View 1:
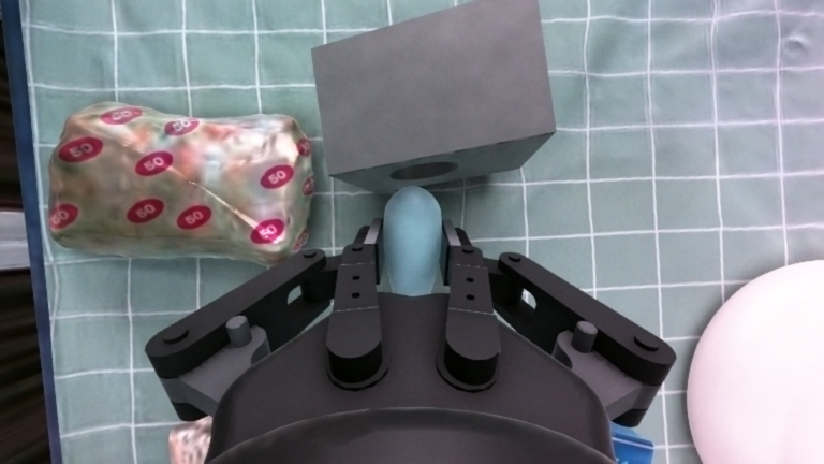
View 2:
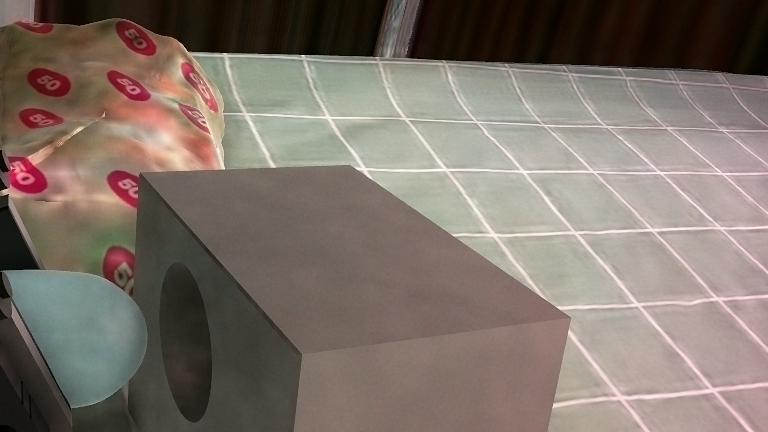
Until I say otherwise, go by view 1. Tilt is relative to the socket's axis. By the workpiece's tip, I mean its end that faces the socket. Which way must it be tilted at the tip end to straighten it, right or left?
left

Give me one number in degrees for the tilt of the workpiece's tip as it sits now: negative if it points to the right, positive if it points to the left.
-8°

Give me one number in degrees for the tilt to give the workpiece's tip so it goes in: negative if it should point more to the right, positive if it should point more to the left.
+8°

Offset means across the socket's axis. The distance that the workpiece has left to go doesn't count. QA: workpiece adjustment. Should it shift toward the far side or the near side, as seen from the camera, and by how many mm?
Near side, 2.5 mm

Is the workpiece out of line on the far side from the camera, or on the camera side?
On the far side from the camera, 2.5 mm.

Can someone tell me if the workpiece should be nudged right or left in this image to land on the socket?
It should be nudged right.
